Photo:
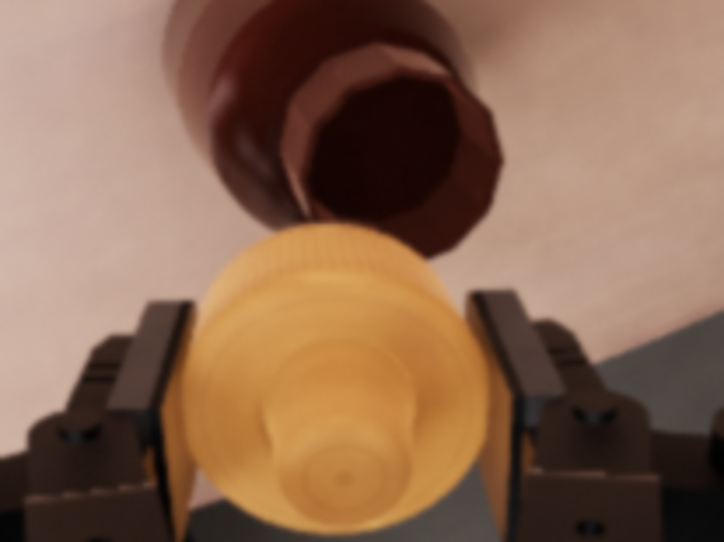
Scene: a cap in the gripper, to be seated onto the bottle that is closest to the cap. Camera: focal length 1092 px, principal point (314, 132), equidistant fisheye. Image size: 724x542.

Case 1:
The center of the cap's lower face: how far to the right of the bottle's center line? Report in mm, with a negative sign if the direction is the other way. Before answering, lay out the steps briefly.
Leading end at (327, 340), bottle at (404, 170)
Gap along the axis ≈ 25.2 mm
Pushed straight on, it lands at (296, 273)
Its miss has a component of 106.9 px to the left
Scale that way ≈ 5.88 px/mm
Offset = 106.9 / 5.88 = 18.2 mm
So: -18.2
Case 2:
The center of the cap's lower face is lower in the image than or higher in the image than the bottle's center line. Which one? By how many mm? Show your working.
Leading end at (327, 340), bottle at (404, 170)
Gap along the axis ≈ 25.2 mm
Pushed straight on, it lands at (296, 273)
Its miss has a component of 95.1 px toward the bottom of the picture
Scale that way ≈ 5.61 px/mm
Offset = 95.1 / 5.61 = 17.0 mm
So: lower, 17.0 mm
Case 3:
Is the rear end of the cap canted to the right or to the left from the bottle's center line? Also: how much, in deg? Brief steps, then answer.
Leading end at (327, 340)
30 mm back along its center line: (331, 456)
If it were straight, that would be at (376, 449)
The difference has a component of 45.0 px to the left
At about 8.02 px/mm, that's 45.0 / 8.02 = 5.6 mm
Its rear end leans asin(5.6 / 30) = 11° that way, so its leading end points to the right
So: left, 11 degrees
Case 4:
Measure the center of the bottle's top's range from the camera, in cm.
18.1 cm
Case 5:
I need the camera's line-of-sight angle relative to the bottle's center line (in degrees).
24 degrees
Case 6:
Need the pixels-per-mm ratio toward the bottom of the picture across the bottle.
5.7
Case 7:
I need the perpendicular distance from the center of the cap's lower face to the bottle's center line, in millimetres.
24.9 mm
